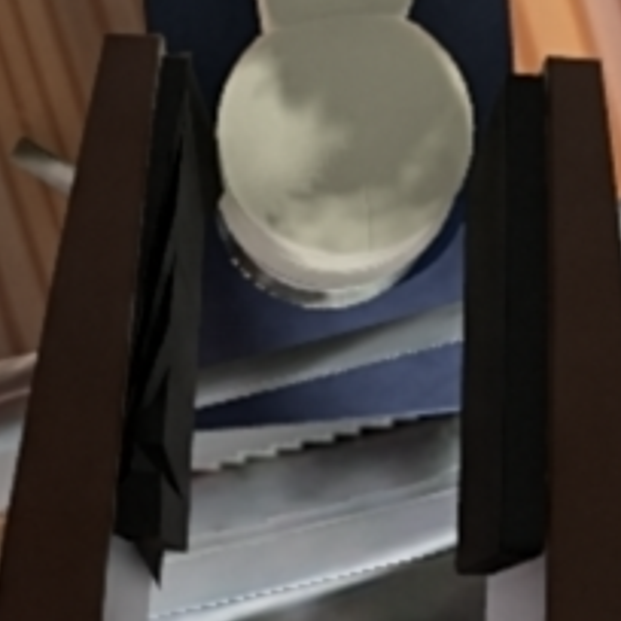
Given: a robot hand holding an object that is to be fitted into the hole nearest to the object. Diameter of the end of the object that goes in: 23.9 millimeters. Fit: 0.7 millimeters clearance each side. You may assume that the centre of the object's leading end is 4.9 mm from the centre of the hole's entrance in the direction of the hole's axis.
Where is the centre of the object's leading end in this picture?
[324, 198]
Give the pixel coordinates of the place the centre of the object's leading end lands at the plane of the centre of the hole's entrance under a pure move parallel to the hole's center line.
[323, 191]
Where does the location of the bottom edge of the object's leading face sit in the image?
[325, 308]
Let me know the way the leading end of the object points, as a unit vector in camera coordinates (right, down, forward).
[-0.02, 0.17, 0.99]
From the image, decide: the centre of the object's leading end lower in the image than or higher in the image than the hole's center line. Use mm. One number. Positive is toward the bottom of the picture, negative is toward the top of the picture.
+1.1
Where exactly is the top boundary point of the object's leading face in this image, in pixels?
[323, 91]
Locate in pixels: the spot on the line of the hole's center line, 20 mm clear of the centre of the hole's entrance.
[368, 210]
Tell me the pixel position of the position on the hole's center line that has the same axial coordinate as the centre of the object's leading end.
[361, 188]
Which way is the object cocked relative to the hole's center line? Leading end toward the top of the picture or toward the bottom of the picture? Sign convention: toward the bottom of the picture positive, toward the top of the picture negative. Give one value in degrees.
+17.4
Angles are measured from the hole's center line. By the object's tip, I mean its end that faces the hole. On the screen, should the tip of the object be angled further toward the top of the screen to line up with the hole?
Yes
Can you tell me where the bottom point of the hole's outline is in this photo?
[358, 292]
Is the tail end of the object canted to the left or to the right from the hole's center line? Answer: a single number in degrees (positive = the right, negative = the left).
+1.7
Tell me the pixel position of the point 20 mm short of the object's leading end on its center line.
[334, 165]
